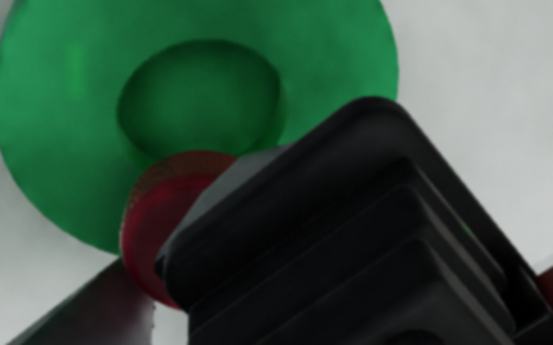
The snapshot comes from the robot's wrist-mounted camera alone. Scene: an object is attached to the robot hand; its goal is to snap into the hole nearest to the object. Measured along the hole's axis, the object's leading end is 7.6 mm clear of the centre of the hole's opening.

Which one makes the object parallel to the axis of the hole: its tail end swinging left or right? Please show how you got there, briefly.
Leading end at (201, 220)
10 mm back along its center line: (200, 245)
If it were straight, that would be at (208, 253)
The difference has a component of 6.5 px left
At about 5.27 px/mm, that's 6.5 / 5.27 = 1.2 mm
Its tail end leans asin(1.2 / 10) = 7° that way, so its leading end points right
Final answer: Right
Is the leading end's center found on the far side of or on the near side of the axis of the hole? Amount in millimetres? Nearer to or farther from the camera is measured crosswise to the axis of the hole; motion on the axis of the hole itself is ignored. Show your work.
Leading end at (201, 220), hole at (203, 118)
Gap along the axis ≈ 7.6 mm
Pushed straight in, it lands at (196, 196)
Its miss has a component of 75.3 px to the far side
Scale that way ≈ 4.02 px/mm
Offset = 75.3 / 4.02 = 18.7 mm
Final answer: 18.7 mm to the far side
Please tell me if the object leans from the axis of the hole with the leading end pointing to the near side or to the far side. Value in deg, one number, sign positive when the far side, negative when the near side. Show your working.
If it were straight, the object would be seen about 41° from end-on
It's seen about 29° from end-on
Its tail end leans 41 - 29 = 12° to the near side, so its leading end points to the far side
Final answer: 12
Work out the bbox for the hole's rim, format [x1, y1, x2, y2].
[115, 38, 287, 187]
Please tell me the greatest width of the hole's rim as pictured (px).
174
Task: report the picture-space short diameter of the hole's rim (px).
146
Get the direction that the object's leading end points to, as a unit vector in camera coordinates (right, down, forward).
[0.00, -0.46, 0.89]
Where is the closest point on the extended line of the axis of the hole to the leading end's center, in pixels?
(208, 139)
